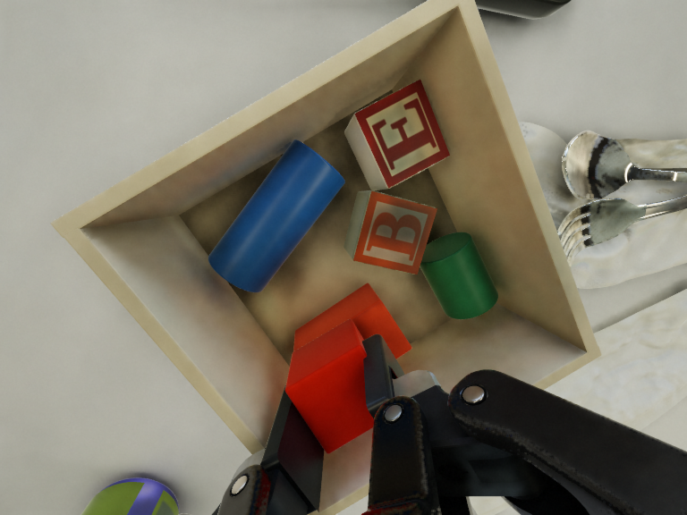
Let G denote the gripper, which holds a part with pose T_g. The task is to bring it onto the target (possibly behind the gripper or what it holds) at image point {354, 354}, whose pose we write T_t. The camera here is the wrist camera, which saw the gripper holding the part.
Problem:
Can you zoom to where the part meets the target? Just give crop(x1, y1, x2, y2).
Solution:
crop(200, 205, 510, 515)
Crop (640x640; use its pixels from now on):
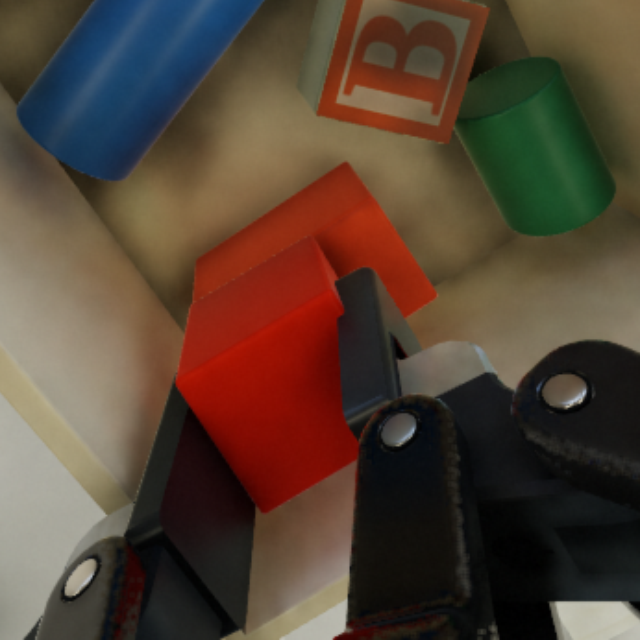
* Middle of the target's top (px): (318, 309)
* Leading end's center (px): (284, 322)
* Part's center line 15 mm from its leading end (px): (289, 360)
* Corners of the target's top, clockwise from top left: (189, 321), (375, 198), (441, 298), (265, 414)
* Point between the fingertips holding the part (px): (299, 356)
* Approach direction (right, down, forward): [-0.13, -0.21, 0.97]
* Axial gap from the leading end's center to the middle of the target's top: 1.8 mm
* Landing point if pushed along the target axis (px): (283, 318)
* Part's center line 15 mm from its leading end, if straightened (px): (292, 367)

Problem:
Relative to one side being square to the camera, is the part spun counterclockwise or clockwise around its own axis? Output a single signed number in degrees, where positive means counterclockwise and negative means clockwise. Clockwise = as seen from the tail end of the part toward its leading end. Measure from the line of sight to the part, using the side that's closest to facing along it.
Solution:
21.9

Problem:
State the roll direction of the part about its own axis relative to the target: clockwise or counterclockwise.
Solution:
Clockwise

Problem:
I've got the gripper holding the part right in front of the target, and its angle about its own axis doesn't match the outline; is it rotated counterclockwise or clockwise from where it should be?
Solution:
It's rotated 3.6° clockwise from where it should be.

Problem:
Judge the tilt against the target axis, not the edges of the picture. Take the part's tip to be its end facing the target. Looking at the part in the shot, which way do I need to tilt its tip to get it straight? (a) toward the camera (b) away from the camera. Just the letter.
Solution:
a

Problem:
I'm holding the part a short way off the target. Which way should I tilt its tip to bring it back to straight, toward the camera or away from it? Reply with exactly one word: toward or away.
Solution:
toward
